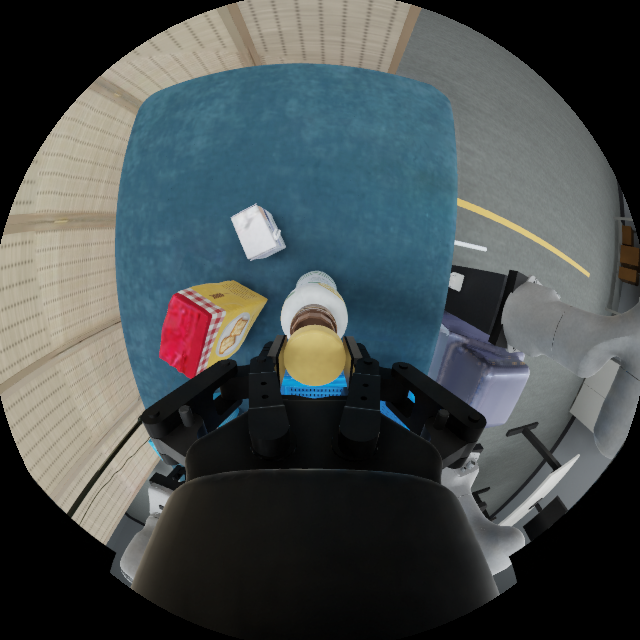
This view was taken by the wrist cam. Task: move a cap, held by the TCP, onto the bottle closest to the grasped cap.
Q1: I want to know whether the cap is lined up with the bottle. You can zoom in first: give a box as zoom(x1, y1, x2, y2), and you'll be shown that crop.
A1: zoom(270, 300, 370, 400)
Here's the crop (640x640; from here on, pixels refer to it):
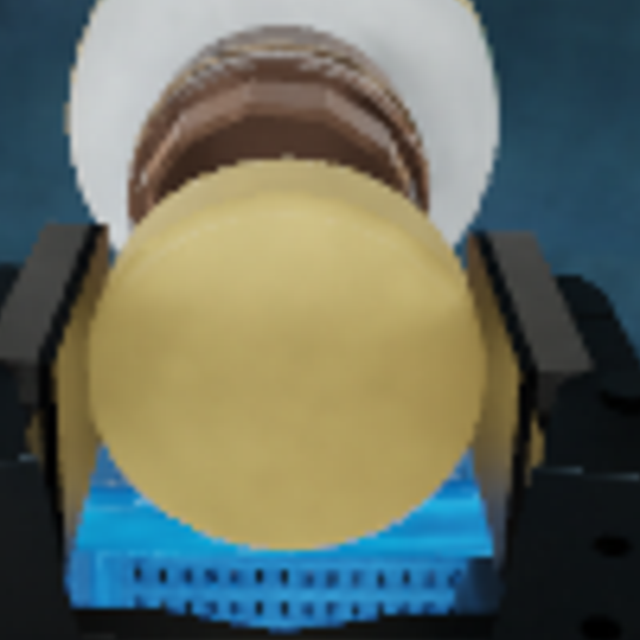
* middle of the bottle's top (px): [276, 240]
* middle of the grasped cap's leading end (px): [287, 331]
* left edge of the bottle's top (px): [132, 233]
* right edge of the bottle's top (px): [420, 247]
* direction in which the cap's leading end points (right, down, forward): [0.00, -0.30, 0.96]
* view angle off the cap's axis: 25°
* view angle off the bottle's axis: 22°
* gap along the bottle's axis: 19 mm
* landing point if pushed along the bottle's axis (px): [289, 265]

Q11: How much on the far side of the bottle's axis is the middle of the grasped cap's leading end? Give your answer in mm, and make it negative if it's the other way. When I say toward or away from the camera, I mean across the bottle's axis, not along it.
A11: +3

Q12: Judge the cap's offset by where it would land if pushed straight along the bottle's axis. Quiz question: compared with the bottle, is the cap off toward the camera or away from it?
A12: Away from it
